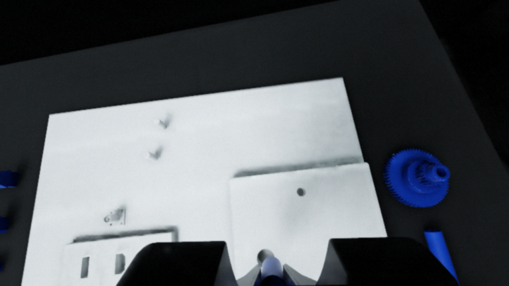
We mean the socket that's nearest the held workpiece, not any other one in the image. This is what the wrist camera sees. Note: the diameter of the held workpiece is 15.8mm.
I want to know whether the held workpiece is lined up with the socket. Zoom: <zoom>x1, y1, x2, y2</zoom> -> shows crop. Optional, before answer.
<zoom>240, 186, 340, 286</zoom>
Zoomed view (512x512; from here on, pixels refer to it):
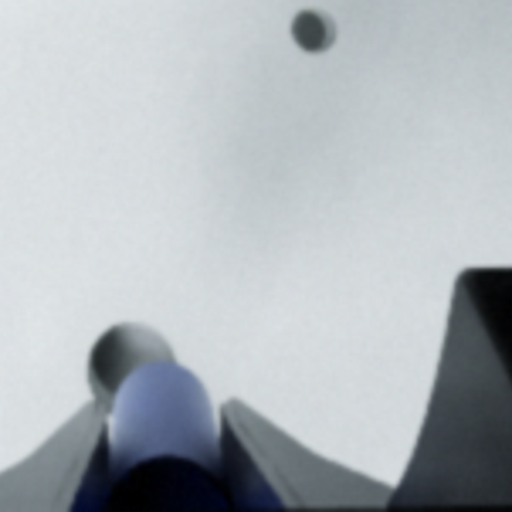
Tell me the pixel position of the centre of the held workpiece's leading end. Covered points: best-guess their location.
(163, 416)
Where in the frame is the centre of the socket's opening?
(132, 371)
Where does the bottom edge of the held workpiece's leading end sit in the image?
(164, 473)
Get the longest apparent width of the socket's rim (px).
100
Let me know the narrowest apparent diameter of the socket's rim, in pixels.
88
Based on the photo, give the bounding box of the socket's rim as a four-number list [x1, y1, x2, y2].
[88, 323, 176, 420]
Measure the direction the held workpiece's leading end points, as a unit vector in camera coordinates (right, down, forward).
[0.06, 0.29, 0.96]
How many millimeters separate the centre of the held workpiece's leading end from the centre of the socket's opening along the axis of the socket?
Hard to tell from nearly end-on: about 34 to 59 mm. A look from the side would settle it.
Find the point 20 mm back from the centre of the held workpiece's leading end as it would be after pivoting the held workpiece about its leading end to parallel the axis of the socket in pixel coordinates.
(166, 459)
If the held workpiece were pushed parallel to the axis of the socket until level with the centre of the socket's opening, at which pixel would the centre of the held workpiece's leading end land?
(159, 356)
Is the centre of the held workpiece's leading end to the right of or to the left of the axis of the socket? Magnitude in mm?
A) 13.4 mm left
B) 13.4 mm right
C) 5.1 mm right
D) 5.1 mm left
C
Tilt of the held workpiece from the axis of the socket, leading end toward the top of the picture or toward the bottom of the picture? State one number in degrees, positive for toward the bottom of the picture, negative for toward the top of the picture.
1
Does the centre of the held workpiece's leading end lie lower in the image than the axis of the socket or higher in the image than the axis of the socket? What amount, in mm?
2.6 mm higher
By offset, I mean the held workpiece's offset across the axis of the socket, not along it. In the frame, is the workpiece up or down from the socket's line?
It's up from the line in the frame.
